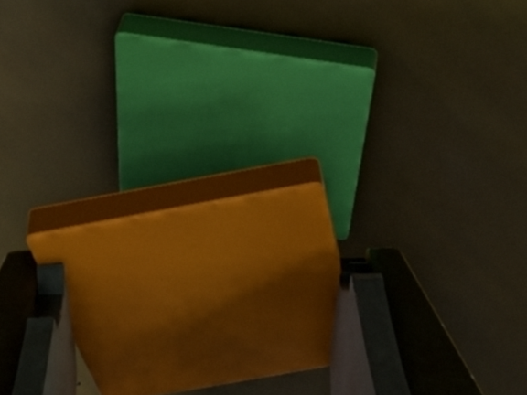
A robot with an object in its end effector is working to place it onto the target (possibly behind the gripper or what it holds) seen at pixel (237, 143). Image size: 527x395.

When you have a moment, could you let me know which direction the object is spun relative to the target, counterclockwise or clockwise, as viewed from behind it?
Counterclockwise
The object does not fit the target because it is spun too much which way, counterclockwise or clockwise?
counterclockwise
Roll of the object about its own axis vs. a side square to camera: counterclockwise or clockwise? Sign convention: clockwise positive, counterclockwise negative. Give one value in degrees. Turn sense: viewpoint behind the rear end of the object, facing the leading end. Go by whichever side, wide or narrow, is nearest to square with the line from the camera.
-11
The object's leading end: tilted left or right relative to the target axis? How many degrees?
Left, 12 degrees
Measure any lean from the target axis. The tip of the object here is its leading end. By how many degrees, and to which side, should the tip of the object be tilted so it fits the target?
12° to the right
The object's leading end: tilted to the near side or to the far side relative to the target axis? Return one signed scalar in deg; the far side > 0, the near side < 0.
4
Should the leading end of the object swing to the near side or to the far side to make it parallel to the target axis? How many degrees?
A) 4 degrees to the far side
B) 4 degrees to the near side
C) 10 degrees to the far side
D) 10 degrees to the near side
B
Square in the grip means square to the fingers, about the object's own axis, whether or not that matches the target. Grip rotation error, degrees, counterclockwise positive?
+13°
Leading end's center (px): [202, 274]
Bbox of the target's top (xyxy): [113, 32, 376, 242]
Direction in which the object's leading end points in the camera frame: [-0.08, -0.64, 0.76]
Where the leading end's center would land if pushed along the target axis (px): [233, 142]
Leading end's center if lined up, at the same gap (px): [207, 276]
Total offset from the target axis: 0.4 mm
